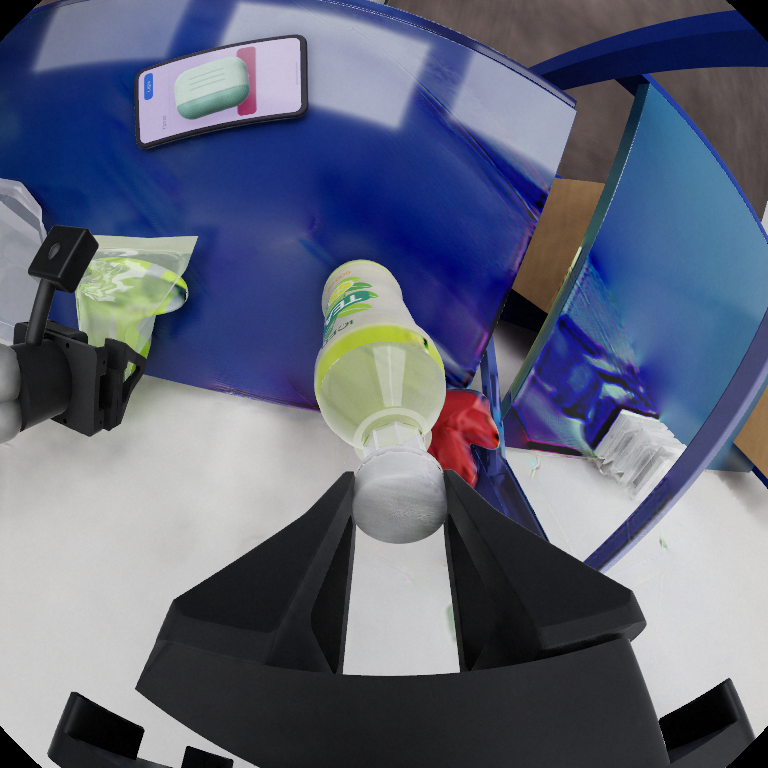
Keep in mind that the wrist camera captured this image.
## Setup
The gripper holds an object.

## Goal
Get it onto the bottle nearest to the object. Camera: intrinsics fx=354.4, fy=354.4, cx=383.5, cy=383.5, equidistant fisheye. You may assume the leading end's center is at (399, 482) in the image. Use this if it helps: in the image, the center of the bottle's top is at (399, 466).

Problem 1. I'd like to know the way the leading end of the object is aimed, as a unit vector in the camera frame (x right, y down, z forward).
[0.03, -0.38, 0.92]
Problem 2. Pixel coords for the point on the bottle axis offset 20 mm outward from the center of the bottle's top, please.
(409, 507)
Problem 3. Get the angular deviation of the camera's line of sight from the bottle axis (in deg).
47
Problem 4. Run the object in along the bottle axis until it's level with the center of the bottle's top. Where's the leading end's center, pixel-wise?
(394, 460)
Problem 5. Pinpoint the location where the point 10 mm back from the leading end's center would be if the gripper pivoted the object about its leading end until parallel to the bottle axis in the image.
(404, 504)
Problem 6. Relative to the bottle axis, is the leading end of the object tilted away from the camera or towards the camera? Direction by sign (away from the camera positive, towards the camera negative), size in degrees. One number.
+11
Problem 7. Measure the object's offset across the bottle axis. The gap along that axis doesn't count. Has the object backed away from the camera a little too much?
No
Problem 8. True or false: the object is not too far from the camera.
True
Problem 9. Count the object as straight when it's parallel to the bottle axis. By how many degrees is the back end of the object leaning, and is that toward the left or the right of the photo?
8°, toward the left.
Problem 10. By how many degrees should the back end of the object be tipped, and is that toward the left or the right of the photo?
8°, toward the right.
